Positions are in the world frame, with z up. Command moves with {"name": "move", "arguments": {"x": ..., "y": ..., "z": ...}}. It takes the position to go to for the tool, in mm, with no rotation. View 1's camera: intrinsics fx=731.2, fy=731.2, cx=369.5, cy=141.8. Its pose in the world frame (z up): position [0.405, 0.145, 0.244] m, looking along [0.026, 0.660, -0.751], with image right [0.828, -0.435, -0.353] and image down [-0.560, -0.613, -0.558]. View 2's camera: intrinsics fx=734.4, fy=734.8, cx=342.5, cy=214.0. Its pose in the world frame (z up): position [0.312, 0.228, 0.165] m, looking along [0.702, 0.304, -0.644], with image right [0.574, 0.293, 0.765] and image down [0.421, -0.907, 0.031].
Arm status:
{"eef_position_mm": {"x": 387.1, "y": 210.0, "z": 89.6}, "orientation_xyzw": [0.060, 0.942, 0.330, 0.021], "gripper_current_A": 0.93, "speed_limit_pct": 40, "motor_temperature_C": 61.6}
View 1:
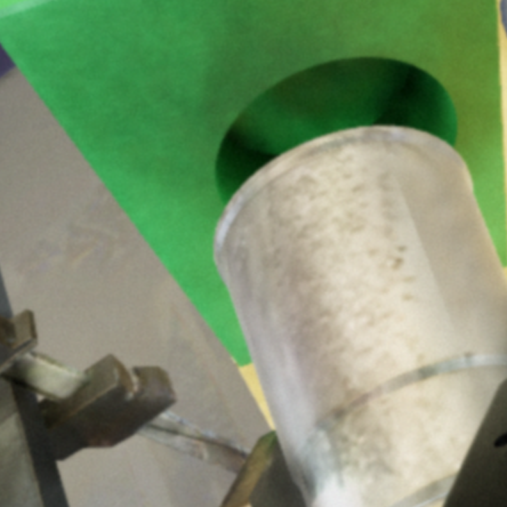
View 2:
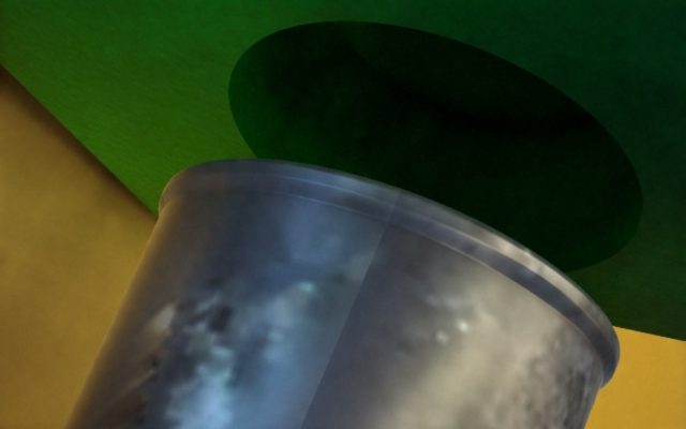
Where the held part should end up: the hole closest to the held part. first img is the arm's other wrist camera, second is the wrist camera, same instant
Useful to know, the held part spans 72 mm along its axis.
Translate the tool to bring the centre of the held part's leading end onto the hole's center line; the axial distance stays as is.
{"name": "move", "arguments": {"x": 390.9, "y": 209.4, "z": 85.2}}
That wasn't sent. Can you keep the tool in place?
{"name": "move", "arguments": {"x": 387.1, "y": 210.0, "z": 89.6}}
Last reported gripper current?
0.93 A
